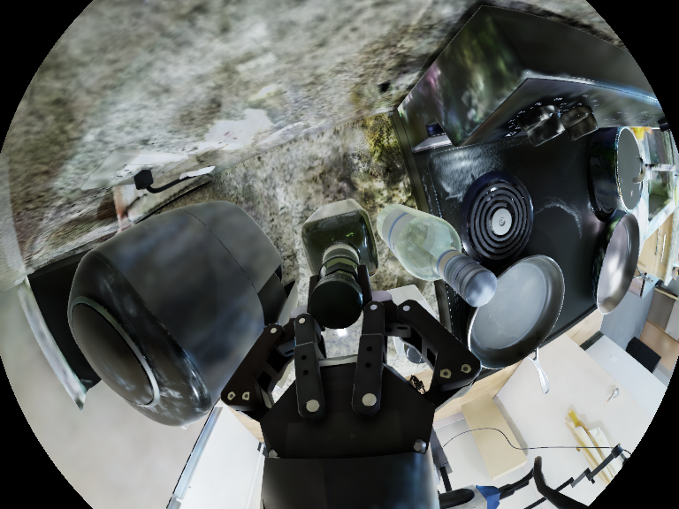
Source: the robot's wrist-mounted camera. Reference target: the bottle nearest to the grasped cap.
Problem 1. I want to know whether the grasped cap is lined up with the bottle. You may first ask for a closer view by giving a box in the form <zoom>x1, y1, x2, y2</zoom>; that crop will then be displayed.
<zoom>290, 250, 390, 350</zoom>
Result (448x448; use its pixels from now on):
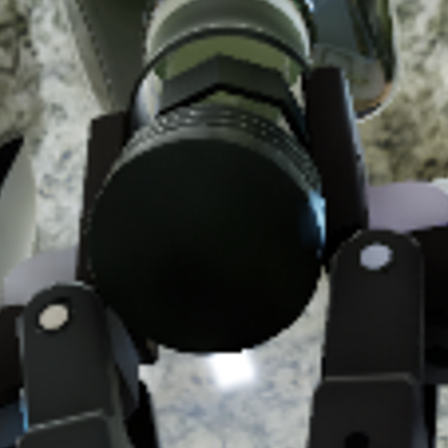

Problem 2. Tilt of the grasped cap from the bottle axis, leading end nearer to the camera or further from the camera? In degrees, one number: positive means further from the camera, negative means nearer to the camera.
4

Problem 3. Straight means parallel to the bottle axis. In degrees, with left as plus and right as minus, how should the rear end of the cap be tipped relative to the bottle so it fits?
-5°

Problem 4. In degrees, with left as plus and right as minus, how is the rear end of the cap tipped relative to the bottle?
+5°

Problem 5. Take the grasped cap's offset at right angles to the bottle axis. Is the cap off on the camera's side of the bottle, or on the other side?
the other side

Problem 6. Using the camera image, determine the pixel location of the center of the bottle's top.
[227, 164]

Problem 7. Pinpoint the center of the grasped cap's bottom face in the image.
[215, 206]

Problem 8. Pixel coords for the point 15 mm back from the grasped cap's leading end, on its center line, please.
[204, 247]

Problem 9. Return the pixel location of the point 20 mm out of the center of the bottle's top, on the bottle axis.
[227, 225]

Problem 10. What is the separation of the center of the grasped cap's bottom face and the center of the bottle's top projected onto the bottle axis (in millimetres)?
5.1 mm

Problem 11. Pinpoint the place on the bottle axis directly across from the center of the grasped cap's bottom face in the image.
[227, 178]

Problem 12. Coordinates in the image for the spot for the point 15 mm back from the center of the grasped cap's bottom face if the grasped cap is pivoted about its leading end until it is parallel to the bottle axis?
[214, 255]

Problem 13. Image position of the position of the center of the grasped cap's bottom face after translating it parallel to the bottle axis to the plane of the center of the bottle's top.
[215, 191]

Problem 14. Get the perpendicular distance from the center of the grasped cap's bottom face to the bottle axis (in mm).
4.7 mm
